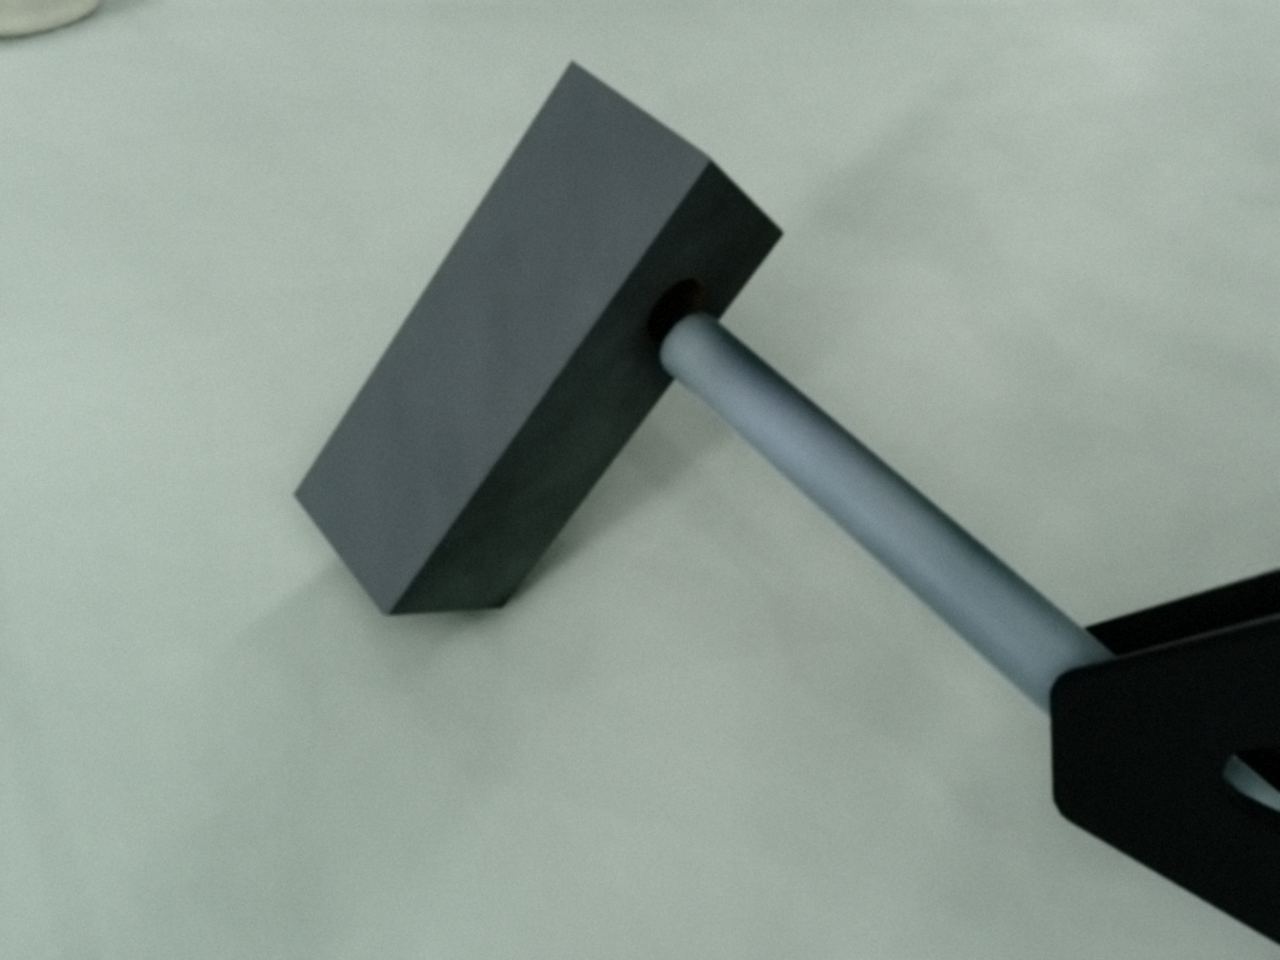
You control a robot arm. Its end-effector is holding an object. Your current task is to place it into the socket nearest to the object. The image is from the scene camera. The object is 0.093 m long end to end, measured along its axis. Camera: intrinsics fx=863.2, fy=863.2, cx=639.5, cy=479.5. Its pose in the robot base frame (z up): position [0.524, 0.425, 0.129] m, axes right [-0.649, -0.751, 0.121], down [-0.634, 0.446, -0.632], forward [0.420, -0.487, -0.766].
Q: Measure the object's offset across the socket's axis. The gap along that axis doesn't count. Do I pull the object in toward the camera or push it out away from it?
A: Pull it in toward the camera, 1.2 mm.
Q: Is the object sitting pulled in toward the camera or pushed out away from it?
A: Pushed out away from the camera, 1.2 mm.
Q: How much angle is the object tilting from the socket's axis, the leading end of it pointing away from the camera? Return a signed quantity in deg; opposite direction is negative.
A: 1
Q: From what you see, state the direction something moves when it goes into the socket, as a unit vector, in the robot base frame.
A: [1.00, 0.00, 0.00]
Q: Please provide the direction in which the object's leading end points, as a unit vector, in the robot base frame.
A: [1.00, -0.02, 0.00]
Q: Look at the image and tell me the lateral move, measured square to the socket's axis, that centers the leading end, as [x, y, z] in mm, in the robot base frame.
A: [0.0, -0.7, 2.3]
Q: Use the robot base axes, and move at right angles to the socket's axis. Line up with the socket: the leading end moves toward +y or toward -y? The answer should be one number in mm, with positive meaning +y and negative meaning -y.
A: -0.7
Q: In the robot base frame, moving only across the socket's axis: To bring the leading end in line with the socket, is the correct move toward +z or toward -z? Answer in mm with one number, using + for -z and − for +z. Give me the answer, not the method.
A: -2.3
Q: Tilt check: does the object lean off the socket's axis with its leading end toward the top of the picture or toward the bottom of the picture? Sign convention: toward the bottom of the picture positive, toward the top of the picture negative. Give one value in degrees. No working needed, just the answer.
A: -1
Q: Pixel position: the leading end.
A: (682, 336)
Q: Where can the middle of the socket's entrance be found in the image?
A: (675, 311)
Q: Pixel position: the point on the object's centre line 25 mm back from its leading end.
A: (809, 448)
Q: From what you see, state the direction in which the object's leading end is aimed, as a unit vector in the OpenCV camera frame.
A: [-0.63, -0.64, 0.43]
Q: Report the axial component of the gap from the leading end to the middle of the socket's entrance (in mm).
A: 2.8 mm
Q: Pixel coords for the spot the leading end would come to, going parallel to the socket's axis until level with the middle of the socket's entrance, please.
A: (669, 325)
